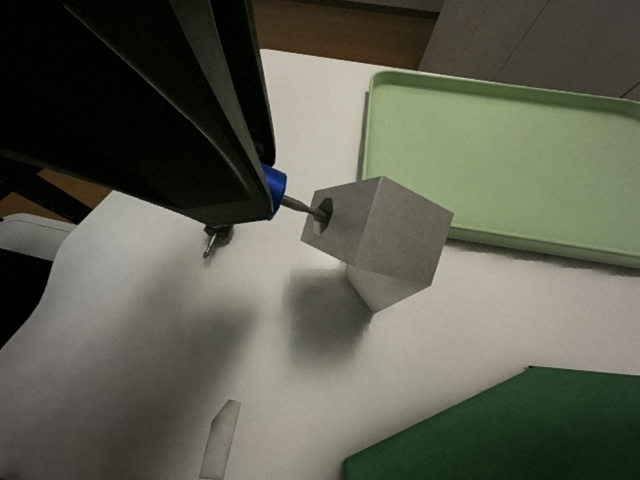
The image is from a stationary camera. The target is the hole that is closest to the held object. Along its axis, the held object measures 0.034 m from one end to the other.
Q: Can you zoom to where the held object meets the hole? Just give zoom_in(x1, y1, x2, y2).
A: zoom_in(240, 160, 360, 280)
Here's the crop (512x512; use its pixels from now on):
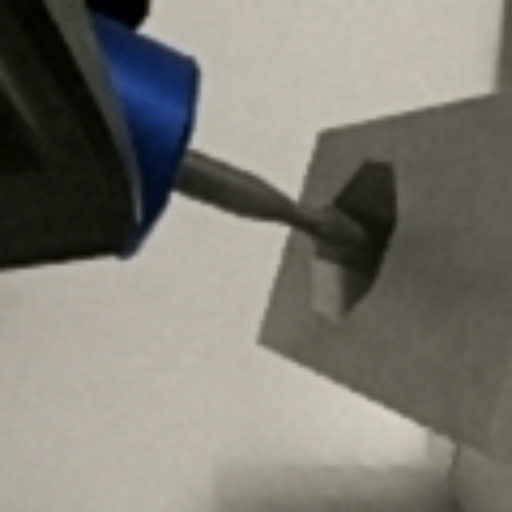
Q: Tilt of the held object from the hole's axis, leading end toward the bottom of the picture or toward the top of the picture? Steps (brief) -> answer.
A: Leading end at (361, 240)
20 mm back along its center line: (158, 161)
If it were straight, that would be at (155, 169)
The difference has a component of 8.4 px toward the top of the picture
At about 12.06 px/mm, that's 8.4 / 12.06 = 0.7 mm
Its tail end leans asin(0.7 / 20) = 2° that way, so its leading end points toward the bottom of the picture
Final answer: Down
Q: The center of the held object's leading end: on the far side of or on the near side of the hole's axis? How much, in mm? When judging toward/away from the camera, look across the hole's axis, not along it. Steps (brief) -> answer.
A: Leading end at (361, 240), hole at (351, 240)
Gap along the axis ≈ 0.9 mm
Pushed straight in, it lands at (369, 243)
Its miss has a component of 17.7 px to the near side
Scale that way ≈ 4.28 px/mm
Offset = 17.7 / 4.28 = 4.1 mm
Final answer: Near side, 4.1 mm
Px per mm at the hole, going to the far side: 4.1
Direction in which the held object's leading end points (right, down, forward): [0.86, 0.28, 0.43]
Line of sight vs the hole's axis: 66°
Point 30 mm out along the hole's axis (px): (41, 132)
